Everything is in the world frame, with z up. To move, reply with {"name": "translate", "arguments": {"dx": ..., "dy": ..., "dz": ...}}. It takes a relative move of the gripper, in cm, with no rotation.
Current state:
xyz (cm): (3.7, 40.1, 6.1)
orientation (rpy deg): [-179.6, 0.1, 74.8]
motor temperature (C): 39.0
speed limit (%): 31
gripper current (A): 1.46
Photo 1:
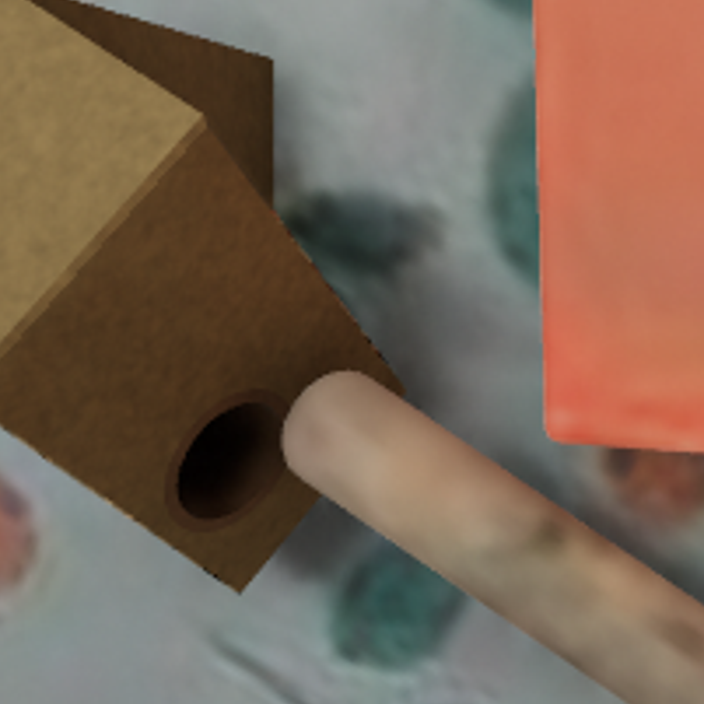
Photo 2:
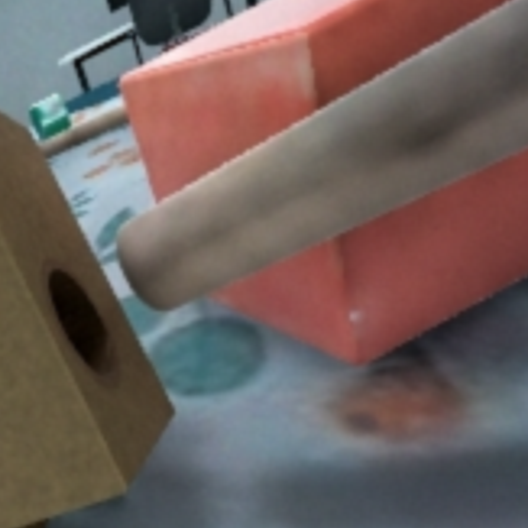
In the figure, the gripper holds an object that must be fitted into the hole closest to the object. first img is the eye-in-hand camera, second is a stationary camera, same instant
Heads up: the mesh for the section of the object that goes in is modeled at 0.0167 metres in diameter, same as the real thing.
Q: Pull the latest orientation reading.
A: [-179.6, 0.1, 74.8]
